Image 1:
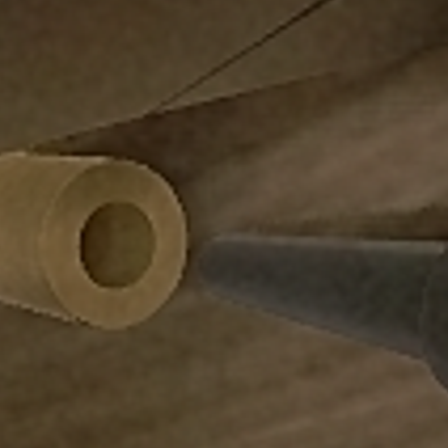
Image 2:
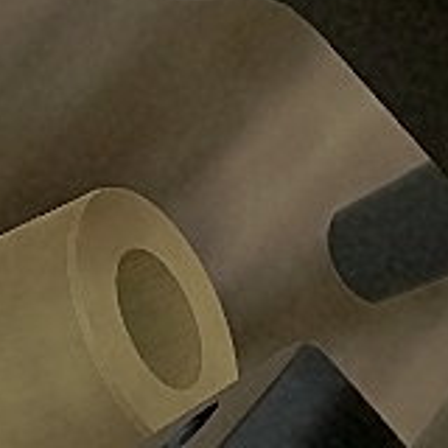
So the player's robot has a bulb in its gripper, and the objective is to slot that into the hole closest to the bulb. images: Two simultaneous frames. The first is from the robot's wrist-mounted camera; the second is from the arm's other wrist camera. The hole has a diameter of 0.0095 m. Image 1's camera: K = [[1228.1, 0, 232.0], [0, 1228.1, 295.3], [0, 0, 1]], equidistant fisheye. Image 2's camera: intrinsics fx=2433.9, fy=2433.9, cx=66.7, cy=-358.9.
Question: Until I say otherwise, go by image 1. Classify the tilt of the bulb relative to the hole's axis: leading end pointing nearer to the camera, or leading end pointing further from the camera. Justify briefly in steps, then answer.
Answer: If it were straight, the bulb would be seen about 37° from end-on
It's seen about 33° from end-on
Its tail end leans 37 - 33 = 4° nearer to the camera, so its leading end points further from the camera
Answer: Further
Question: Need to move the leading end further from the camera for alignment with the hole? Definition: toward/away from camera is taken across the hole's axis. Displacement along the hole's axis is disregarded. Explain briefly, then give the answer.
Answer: Image 1: leading end at [221, 265], hole at [117, 245]
Image 2: leading end at [349, 261], hole at [159, 318]
Let g be the gap along the axis, d the offset away from image 1's camera, and s the offset downward in image 1
s ≈ 0.2 mm
In image 1 it looks 10.7 mm out along the axis: 0.52 g + 0.85 d = 10.7
In image 2 it looks 12.7 mm out along the axis: 0.88 g + 0.45 d - 0.12 s = 12.7
Solving: g = 11.7 mm, d = 5.4 mm
Answer: No
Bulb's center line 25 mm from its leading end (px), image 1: [380, 290]
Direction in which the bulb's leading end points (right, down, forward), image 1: [-0.55, -0.11, 0.83]
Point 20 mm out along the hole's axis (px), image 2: [421, 201]
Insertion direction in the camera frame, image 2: [-0.79, 0.47, 0.39]
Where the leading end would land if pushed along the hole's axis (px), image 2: [202, 326]
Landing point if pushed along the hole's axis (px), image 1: [159, 254]
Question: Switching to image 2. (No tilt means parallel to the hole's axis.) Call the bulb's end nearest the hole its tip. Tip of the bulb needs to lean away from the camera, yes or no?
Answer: No
